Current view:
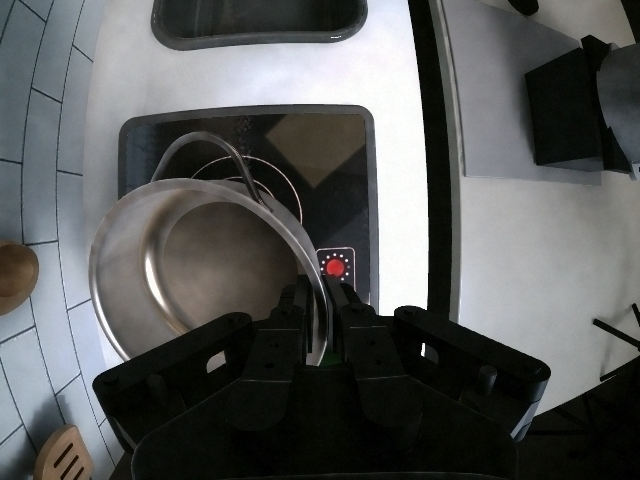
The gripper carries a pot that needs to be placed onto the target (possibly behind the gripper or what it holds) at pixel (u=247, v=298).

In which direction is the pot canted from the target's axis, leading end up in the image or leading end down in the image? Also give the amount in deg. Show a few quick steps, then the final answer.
Leading end at [226, 273]
50 mm back along its center line: [193, 314]
If it were straight, that would be at [209, 294]
The difference has a component of 22.1 px down in the image
At about 2.16 px/mm, that's 22.1 / 2.16 = 10.2 mm
Its tail end leans asin(10.2 / 50) = 12° that way, so its leading end points up in the image
=> Up, 12°
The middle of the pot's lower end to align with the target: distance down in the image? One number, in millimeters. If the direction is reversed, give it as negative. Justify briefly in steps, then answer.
Leading end at [226, 273], target at [247, 298]
Gap along the axis ≈ 40.0 mm
Pushed straight on, it lands at [235, 263]
Its miss has a component of 35.8 px up in the image
Scale that way ≈ 1.37 px/mm
Offset = 35.8 / 1.37 = 26.1 mm
=> +26.1
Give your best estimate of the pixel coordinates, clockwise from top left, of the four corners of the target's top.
[125, 127], [364, 114], [367, 432], [165, 439]
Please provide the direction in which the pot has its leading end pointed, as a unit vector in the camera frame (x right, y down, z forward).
[0.05, -0.28, 0.96]
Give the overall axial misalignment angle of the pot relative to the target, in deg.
15°
